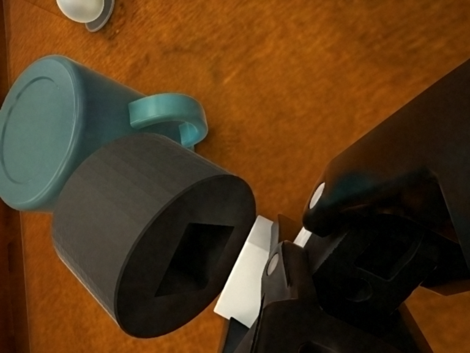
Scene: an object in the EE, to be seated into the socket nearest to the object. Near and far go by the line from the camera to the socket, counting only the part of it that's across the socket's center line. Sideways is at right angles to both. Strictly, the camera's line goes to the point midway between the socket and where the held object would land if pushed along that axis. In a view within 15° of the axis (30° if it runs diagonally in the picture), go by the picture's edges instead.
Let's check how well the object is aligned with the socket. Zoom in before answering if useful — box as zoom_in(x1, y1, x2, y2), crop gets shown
zoom_in(80, 120, 310, 350)
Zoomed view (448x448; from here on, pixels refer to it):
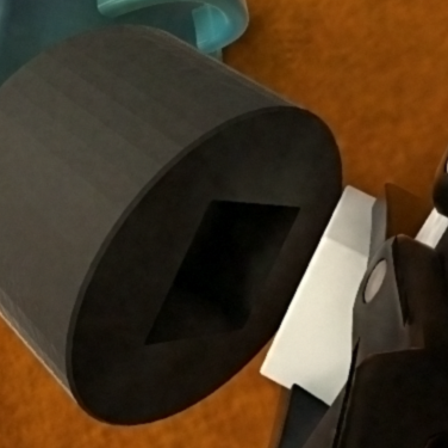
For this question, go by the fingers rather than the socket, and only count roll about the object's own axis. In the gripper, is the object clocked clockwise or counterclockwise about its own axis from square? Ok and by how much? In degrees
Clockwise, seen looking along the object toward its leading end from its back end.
3° counterclockwise
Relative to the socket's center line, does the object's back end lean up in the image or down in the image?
Up
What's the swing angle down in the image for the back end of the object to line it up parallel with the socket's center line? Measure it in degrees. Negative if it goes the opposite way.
10
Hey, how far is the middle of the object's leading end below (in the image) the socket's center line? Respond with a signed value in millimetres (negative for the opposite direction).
-7.3
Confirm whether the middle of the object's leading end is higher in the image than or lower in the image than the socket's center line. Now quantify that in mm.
7.3 mm higher
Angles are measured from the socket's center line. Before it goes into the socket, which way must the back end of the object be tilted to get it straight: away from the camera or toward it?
The back end must be tilted 26° toward the camera.
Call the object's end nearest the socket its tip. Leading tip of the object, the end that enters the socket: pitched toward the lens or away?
Toward the lens
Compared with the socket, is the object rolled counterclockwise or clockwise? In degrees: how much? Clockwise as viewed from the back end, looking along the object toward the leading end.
10° counterclockwise
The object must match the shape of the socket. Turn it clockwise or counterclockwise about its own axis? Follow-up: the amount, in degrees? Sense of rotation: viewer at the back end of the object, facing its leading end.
10° clockwise
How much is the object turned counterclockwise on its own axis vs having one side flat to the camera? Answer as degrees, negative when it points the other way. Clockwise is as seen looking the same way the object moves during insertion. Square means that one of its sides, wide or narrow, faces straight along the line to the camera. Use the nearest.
27
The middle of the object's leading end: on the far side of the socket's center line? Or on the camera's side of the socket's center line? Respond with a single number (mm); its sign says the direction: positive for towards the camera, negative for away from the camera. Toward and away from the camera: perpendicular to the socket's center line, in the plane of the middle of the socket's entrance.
-1.0
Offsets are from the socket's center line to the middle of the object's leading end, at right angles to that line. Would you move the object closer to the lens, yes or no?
Yes
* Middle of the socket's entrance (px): (228, 271)
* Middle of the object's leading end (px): (306, 271)
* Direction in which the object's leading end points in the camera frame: [-0.90, -0.43, 0.10]
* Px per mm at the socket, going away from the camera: 3.1
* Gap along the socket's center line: 11.0 mm
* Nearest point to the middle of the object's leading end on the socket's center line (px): (276, 308)
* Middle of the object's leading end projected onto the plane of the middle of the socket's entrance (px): (257, 236)
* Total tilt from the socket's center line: 28°
